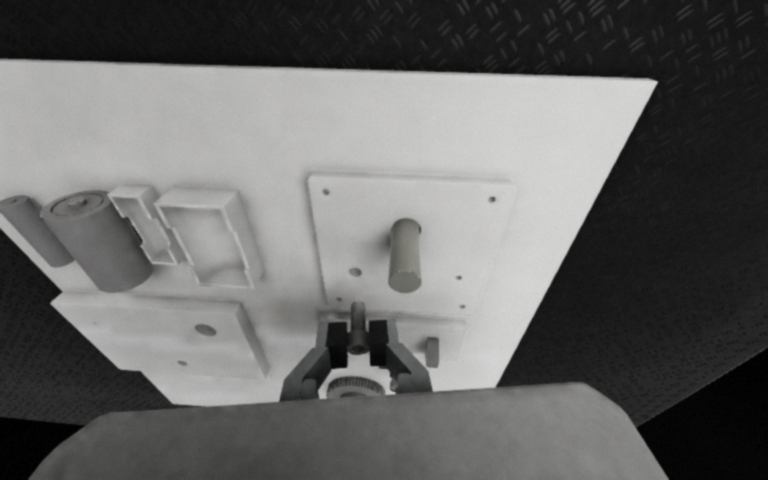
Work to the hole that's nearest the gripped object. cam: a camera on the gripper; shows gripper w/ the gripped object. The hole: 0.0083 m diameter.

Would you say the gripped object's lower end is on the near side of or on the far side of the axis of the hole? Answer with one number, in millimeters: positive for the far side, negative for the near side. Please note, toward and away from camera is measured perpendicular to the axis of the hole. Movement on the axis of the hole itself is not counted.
-2.7

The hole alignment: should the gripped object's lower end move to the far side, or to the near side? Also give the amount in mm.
Far side, 2.7 mm

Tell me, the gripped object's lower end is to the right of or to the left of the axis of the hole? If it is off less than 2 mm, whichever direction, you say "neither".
Right

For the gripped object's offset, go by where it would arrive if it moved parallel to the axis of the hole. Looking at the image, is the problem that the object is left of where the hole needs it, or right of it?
It's right of it.

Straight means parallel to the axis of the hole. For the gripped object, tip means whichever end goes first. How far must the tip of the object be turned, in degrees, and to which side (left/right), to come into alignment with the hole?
8 degrees, right

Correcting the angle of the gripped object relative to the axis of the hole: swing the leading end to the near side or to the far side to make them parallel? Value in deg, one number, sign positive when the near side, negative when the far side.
-1
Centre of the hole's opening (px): (355, 272)
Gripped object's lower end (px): (358, 305)
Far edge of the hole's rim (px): (354, 276)
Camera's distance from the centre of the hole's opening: 20.4 cm
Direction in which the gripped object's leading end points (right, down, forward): [-0.07, -0.66, 0.75]
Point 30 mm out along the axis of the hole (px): (348, 308)
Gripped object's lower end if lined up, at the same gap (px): (348, 306)
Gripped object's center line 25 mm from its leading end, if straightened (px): (352, 342)
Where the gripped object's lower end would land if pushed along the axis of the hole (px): (363, 271)
